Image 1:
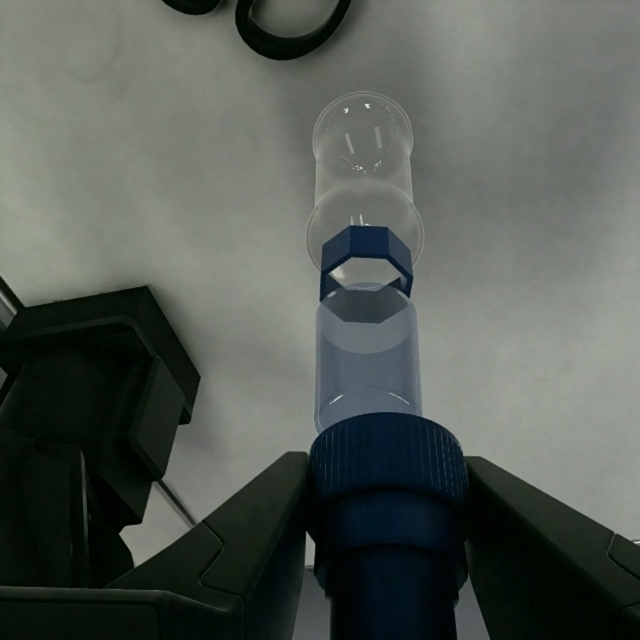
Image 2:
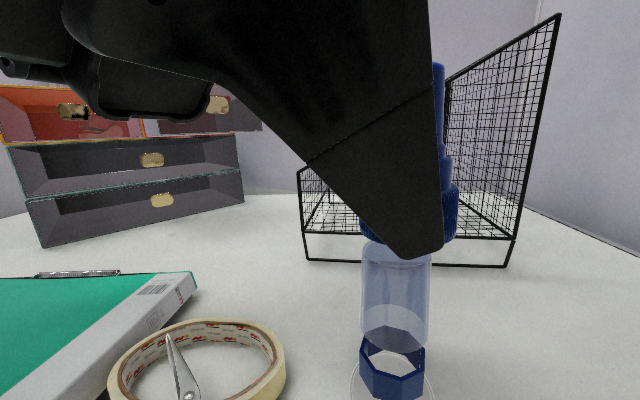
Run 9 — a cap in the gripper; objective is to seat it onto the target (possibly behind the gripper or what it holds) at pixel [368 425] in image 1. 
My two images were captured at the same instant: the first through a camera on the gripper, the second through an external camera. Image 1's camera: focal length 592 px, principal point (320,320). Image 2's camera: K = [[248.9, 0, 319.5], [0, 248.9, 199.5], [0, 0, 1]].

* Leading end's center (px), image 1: (385,459)
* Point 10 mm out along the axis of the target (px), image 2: (396,218)
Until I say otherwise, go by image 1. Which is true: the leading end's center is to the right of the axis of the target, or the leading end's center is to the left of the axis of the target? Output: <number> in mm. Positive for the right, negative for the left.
3
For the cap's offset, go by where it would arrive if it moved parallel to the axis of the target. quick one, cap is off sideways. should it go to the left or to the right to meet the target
to the left
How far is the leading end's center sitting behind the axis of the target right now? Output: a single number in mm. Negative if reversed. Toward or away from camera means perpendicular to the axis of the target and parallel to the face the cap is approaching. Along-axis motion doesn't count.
3
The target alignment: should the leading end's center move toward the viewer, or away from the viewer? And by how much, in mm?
Toward, 3 mm
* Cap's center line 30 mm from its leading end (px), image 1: (392,634)
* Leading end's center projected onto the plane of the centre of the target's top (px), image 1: (384,433)
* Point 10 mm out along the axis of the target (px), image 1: (369,472)
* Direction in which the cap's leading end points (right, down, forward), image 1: [0.04, -0.67, 0.74]
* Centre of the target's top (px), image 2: (395,249)
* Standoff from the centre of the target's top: 6 mm
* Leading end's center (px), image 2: (405,228)
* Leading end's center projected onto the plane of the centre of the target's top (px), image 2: (404,245)
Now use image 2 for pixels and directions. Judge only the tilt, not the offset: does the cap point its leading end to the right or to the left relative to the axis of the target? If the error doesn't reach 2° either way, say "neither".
neither
